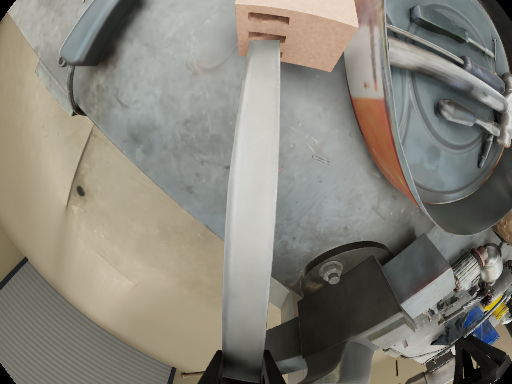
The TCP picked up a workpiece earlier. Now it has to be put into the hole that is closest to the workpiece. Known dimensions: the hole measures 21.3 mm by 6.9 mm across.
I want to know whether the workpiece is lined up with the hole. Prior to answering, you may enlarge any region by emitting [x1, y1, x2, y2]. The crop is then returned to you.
[170, 0, 330, 160]
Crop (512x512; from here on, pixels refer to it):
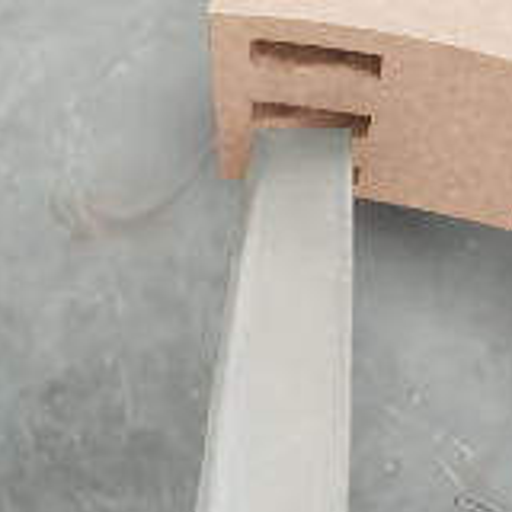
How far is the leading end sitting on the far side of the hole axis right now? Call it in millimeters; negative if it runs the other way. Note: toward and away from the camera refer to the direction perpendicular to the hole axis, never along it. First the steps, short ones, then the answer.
Leading end at (303, 135), hole at (310, 119)
Gap along the axis ≈ 6.8 mm
Pushed straight in, it lands at (308, 109)
Its miss has a component of 9.8 px toward the camera
Scale that way ≈ 3.6 px/mm
Offset = 9.8 / 3.6 = 2.7 mm
Answer: -2.7
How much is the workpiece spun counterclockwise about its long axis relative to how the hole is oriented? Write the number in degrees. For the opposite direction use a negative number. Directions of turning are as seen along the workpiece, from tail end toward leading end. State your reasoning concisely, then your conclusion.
Across its leading end, its midline runs from (255, 136) to (352, 134)
Matched to the hole, that would run from (254, 131) to (352, 139)
So it's rolled about 9° counterclockwise
Answer: +9
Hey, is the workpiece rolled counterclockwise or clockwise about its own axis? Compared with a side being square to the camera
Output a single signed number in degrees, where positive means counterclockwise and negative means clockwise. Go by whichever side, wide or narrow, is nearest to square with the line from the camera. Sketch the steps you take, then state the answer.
Across its leading end, its midline runs from (255, 136) to (352, 134)
Square to the camera, that would run from (254, 131) to (352, 139)
So it's rolled about 10° counterclockwise
Answer: +10
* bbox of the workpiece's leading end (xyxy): [253, 127, 353, 143]
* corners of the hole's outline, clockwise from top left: (250, 100), (371, 116), (366, 140), (251, 124)
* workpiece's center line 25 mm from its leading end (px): (293, 250)
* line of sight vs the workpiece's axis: 49°
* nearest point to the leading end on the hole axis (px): (305, 145)
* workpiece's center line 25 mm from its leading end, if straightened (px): (282, 247)
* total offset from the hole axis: 2.8 mm
